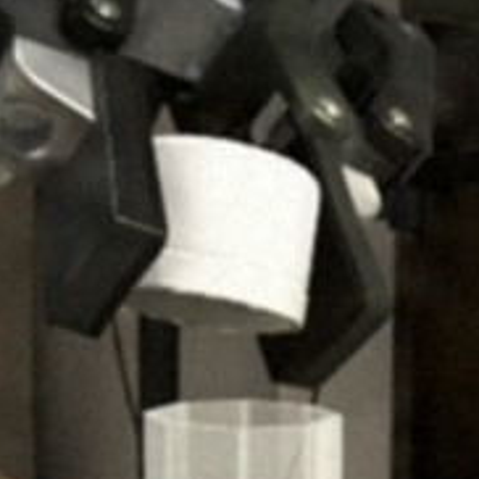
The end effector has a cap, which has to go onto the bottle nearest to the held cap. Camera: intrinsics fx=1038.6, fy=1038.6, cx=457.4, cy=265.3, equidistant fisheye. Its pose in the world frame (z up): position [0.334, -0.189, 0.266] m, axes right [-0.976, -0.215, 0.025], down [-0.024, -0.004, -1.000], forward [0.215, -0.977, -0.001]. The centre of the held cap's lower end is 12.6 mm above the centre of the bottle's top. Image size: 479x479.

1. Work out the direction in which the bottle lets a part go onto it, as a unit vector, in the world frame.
[0.00, 0.00, -1.00]

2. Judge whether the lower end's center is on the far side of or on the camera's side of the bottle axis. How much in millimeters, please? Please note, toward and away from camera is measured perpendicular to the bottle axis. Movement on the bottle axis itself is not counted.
Unclear from this view: somewhere between 6.0 mm to the far side and 16.0 mm to the far side. I'd look again from closer, or from another side.

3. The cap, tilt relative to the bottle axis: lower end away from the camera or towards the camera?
Towards

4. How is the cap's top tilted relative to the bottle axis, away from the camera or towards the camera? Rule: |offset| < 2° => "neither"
Away

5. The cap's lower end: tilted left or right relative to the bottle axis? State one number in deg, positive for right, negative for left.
-9

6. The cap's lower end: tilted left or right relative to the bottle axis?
Left

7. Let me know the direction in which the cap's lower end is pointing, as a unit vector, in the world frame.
[0.07, 0.23, -0.97]

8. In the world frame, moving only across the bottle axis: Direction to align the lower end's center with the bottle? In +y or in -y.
+y
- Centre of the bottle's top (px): [242, 413]
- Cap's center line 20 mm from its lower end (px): [218, 181]
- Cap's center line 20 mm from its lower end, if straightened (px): [196, 175]
